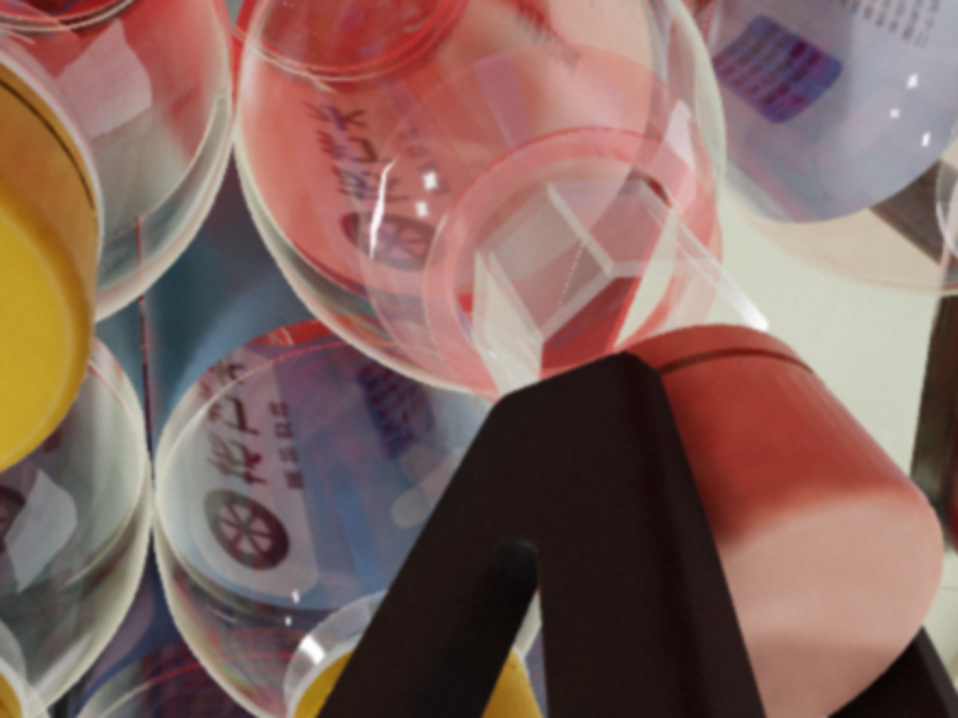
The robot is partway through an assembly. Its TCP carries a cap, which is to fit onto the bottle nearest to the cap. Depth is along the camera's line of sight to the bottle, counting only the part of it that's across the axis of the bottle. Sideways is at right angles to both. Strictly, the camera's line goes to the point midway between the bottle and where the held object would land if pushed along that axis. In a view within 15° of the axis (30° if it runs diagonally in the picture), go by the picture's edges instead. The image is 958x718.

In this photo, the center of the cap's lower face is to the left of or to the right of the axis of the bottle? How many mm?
left, 2.9 mm
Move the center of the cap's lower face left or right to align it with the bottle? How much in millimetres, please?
right, 2.9 mm
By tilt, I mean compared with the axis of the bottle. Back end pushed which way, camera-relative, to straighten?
Toward the camera.
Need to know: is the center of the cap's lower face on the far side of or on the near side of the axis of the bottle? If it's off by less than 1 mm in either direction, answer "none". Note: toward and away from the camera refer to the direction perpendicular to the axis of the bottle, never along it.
far side
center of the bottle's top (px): (644, 377)
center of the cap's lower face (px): (668, 472)
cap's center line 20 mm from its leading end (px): (783, 638)
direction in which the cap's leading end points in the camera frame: [-0.38, -0.62, 0.68]
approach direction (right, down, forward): [-0.33, -0.58, 0.74]
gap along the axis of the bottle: 7.9 mm
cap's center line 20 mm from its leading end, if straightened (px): (772, 631)
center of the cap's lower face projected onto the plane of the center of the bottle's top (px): (635, 421)
